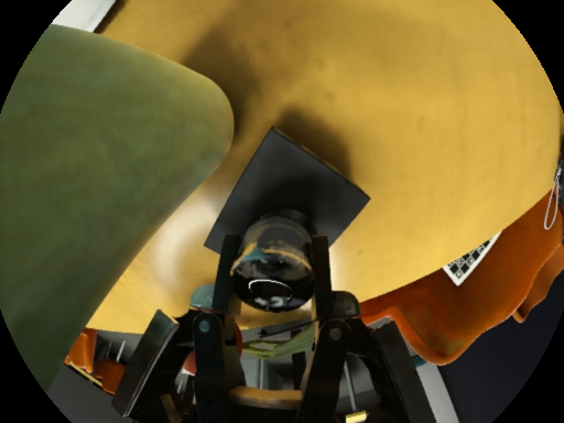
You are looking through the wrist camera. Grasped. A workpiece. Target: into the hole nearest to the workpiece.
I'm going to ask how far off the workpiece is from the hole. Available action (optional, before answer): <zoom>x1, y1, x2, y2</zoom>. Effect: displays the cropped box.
<zoom>230, 190, 360, 320</zoom>
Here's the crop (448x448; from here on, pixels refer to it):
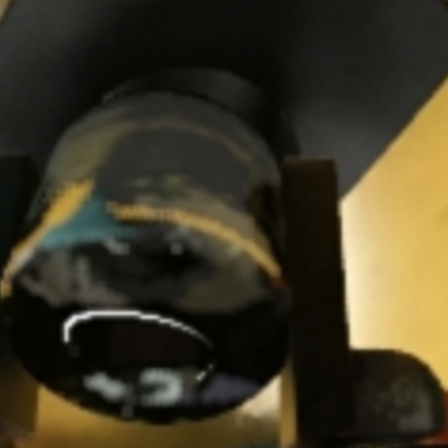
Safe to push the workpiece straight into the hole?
No. Swing the workpiece's rear end 4° to the right, pivoting on its leading end. Shift the workpiece 4 mm to the right. Then push it straight in.
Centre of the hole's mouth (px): [187, 171]
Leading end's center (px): [164, 188]
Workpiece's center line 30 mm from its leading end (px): [149, 322]
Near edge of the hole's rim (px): [184, 66]
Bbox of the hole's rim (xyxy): [71, 67, 301, 258]
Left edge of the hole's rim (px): [72, 174]
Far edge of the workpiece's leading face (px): [168, 272]
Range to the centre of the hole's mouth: 11.8 cm
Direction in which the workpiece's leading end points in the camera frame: [0.05, -0.44, 0.90]
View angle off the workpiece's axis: 35°
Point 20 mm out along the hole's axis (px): [191, 249]
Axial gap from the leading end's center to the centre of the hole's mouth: 5 mm
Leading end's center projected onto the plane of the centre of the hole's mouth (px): [164, 171]
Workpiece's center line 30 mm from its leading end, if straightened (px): [166, 324]
